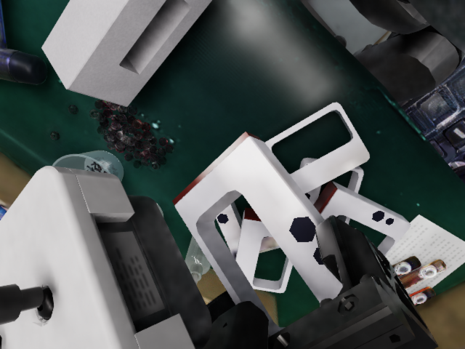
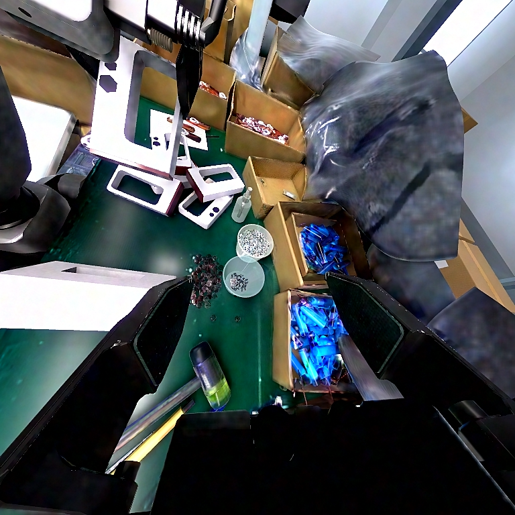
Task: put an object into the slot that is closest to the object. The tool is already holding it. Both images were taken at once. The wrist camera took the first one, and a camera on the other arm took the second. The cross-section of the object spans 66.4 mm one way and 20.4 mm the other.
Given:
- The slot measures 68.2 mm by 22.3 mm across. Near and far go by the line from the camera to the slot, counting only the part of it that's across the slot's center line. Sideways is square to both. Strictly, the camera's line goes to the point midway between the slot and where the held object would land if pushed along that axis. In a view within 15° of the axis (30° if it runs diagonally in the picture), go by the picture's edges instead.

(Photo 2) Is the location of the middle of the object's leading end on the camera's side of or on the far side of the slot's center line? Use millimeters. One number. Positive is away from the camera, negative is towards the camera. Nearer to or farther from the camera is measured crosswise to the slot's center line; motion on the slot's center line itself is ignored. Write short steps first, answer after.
Photo 2: leading end at (135, 168), slot at (107, 273)
Photo 1: leading end at (214, 169), slot at (154, 36)
Let g be the gap along the axis, d the offset away from photo 2's camera, and s the offset to the right in photo 2
s ≈ 11.8 mm
In photo 2 it looks 107.4 mm out along the axis: 0.96 g + 0.29 d - 0.01 s = 107.4
In photo 1 it looks -22.1 mm across the axis (right is positive): 0.61 d - 0.79 s = -22.1
Solving: g = 118.3 mm, d = -20.9 mm
=> -20.9
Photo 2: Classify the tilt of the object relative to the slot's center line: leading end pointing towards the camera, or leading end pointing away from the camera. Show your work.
Leading end at (135, 168)
50 mm back along its center line: (142, 115)
If it were straight, that would be at (143, 116)
The difference has a component of 1.4 px towards the camera
At about 0.46 px/mm, that's 1.4 / 0.46 = 3.0 mm
Its tail end leans asin(3.0 / 50) = 3° that way, so its leading end points away from the camera
=> away
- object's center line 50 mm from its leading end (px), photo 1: (260, 237)
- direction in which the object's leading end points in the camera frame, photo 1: [-0.54, -0.78, 0.33]
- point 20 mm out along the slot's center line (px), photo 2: (109, 256)
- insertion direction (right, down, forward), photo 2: [-0.22, 0.97, 0.10]
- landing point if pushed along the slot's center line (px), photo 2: (120, 279)
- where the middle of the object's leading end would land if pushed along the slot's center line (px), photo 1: (126, 47)
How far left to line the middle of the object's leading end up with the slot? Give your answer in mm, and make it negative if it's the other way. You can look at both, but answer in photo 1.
-22.7
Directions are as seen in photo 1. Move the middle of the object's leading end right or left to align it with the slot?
right
